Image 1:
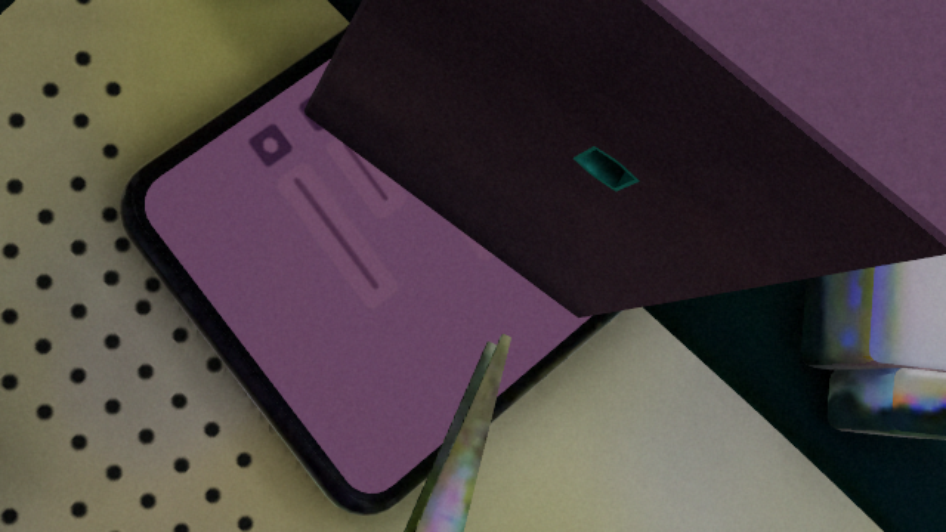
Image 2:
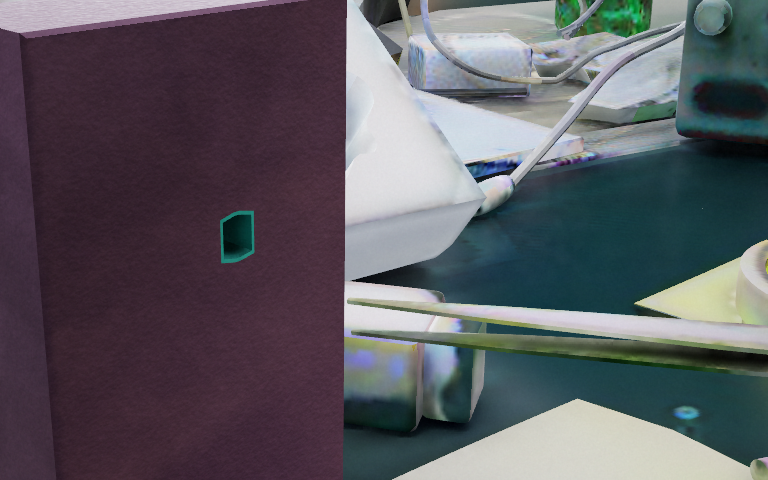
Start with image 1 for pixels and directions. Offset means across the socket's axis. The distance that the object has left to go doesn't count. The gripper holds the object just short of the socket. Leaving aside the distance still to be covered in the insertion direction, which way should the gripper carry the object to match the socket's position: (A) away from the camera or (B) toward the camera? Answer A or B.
B
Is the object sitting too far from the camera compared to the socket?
Yes
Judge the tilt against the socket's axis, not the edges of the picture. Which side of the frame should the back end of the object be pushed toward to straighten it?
Left
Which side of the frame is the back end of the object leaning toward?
Right
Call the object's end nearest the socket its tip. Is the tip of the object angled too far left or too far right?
Too far left
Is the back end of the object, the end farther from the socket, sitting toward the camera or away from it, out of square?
Toward the camera
